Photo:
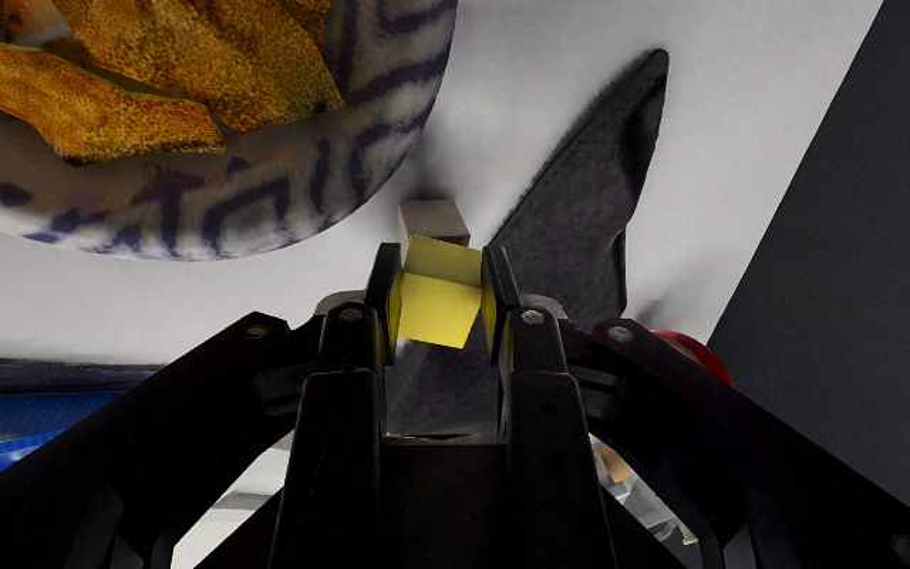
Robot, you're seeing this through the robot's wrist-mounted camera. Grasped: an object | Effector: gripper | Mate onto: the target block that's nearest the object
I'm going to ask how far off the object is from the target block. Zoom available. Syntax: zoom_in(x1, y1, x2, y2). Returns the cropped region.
zoom_in(360, 230, 520, 390)
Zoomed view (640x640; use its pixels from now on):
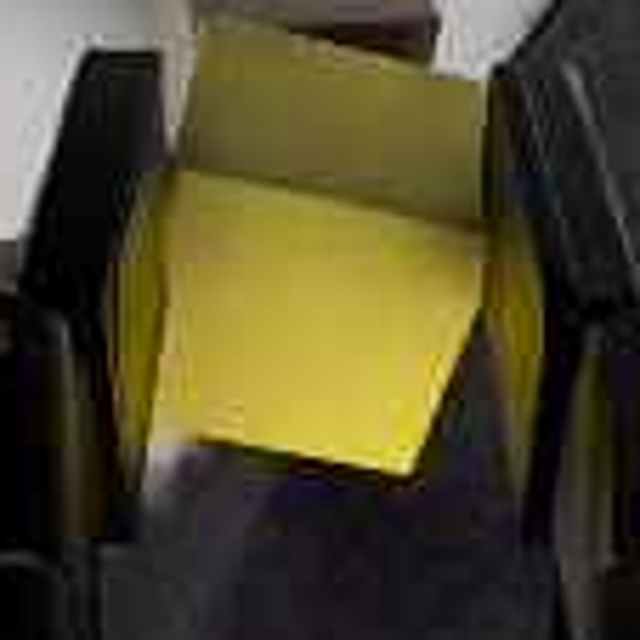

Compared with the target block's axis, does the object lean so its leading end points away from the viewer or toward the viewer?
Away

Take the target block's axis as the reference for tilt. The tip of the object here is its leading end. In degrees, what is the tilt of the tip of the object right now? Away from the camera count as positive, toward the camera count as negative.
+15°

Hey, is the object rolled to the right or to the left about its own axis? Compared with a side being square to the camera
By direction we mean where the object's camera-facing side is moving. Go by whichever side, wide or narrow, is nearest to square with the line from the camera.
Right

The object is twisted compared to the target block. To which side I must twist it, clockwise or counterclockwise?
Counterclockwise

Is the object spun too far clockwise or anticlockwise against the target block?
clockwise

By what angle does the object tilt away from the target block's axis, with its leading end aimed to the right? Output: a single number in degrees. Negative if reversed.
11

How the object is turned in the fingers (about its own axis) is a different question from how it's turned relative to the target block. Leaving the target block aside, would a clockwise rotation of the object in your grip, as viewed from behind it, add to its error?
Yes

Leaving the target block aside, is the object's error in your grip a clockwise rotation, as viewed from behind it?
Yes

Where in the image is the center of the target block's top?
(311, 108)

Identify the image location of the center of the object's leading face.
(311, 165)

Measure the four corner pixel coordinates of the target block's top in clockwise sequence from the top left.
(194, 30), (447, 17), (412, 175), (181, 194)

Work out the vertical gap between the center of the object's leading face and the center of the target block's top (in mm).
7.1 mm

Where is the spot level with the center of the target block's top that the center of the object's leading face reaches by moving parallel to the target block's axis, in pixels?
(294, 122)
